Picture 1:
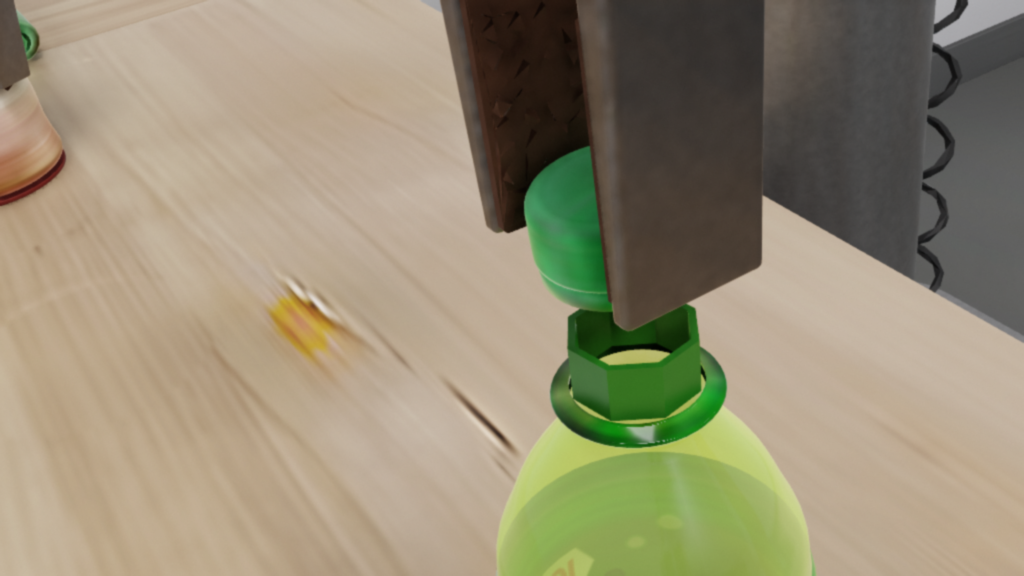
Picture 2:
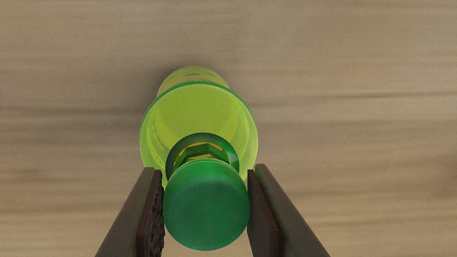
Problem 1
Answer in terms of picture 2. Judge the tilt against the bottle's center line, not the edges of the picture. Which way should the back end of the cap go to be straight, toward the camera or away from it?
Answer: Toward the camera, by 5.3°.

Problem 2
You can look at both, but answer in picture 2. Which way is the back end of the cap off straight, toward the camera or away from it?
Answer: Away from the camera, by 5.3°.
